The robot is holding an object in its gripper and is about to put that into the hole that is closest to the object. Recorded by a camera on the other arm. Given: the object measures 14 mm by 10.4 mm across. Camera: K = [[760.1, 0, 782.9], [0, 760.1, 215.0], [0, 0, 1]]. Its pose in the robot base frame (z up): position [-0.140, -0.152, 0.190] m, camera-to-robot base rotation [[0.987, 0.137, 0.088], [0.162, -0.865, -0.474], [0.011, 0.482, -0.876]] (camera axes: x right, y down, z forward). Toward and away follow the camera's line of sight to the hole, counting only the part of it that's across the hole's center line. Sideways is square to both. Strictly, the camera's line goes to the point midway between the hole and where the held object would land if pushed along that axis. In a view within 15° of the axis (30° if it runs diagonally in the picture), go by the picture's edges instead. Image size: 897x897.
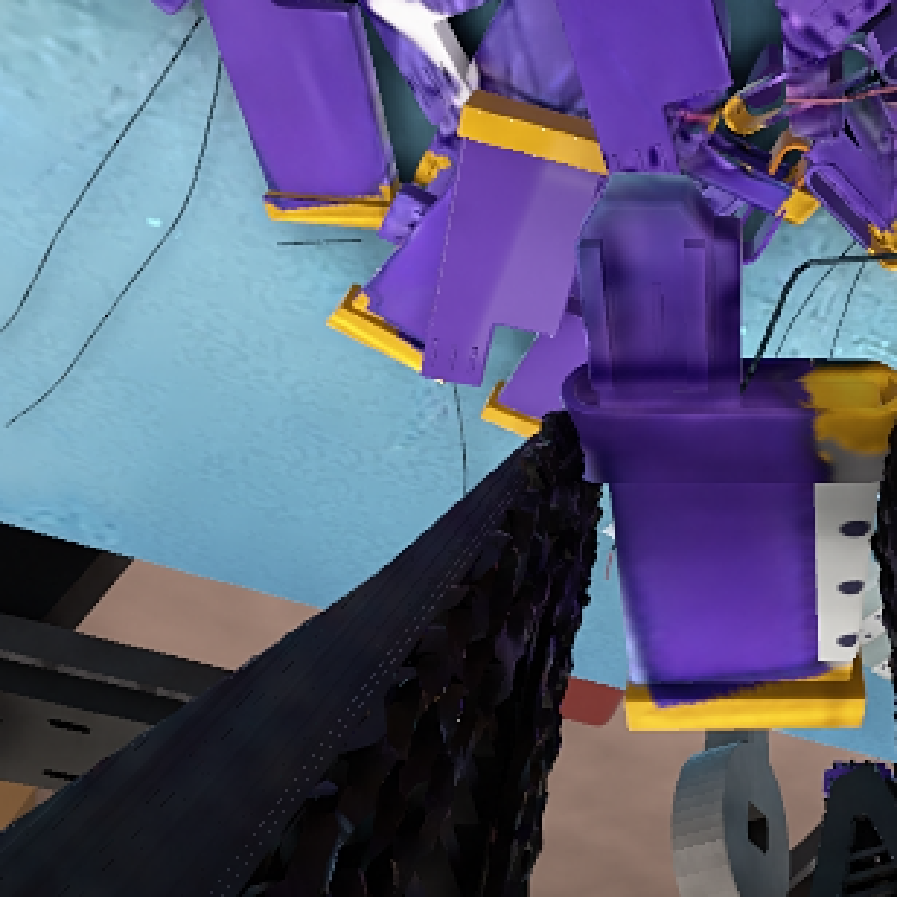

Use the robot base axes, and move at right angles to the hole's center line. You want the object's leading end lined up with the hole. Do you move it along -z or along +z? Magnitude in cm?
+z, 0.7 cm

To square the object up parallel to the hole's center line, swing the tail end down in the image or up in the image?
Up

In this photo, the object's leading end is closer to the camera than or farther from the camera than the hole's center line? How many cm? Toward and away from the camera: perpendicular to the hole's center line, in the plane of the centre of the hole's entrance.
Unclear from this view: somewhere between 0.1 cm closer and 0.9 cm farther. A closer look or another angle would help.

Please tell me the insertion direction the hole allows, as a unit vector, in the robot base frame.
[-0.81, -0.58, 0.00]

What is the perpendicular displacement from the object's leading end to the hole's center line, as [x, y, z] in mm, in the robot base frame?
[-0.1, 0.1, 7.2]

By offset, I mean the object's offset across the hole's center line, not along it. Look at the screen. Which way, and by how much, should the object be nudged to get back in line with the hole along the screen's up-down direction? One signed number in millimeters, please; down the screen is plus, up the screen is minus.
+6 mm

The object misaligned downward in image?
No

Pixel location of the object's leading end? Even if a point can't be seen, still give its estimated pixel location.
(826, 785)

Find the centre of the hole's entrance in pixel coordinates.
(758, 827)

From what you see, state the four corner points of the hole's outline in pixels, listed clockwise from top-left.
(748, 799), (768, 818), (767, 857), (747, 838)

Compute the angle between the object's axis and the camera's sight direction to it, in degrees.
75°

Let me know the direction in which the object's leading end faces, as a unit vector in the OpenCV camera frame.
[-0.95, 0.16, 0.26]

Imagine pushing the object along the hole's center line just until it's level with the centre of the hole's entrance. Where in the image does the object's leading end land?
(758, 803)
